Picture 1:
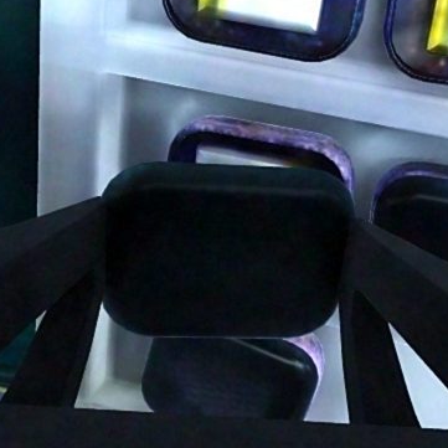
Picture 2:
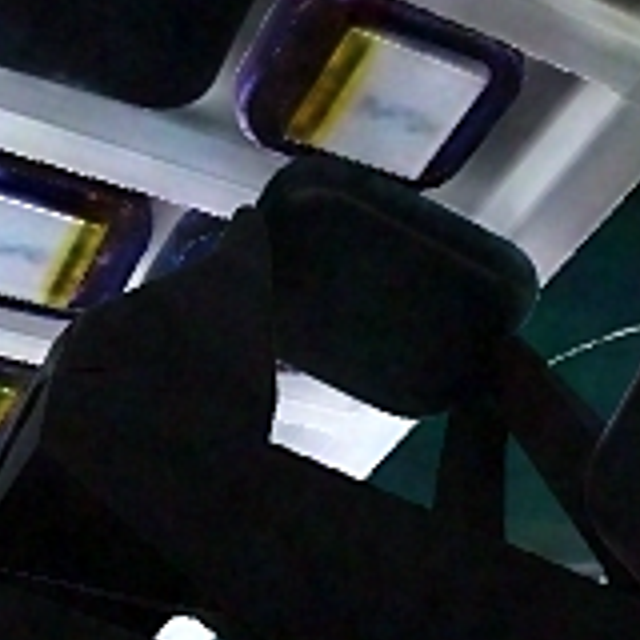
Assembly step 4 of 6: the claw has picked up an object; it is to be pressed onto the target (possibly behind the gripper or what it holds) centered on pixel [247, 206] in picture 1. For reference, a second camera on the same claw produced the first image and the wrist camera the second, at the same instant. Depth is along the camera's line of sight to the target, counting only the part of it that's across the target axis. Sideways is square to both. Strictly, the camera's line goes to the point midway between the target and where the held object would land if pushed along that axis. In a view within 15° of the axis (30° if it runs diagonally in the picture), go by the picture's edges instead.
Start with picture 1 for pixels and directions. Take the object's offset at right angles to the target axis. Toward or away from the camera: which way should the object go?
Away from the camera

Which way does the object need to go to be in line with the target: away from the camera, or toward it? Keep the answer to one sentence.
It needs to go away from the camera.

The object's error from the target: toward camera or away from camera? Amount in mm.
Toward camera, 10 mm.

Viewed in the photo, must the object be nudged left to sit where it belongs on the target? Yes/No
Yes

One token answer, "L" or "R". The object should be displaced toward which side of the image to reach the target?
L

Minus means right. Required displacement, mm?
1 mm

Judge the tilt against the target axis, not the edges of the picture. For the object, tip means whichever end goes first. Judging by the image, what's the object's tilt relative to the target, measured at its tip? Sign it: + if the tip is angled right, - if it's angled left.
-19.1°
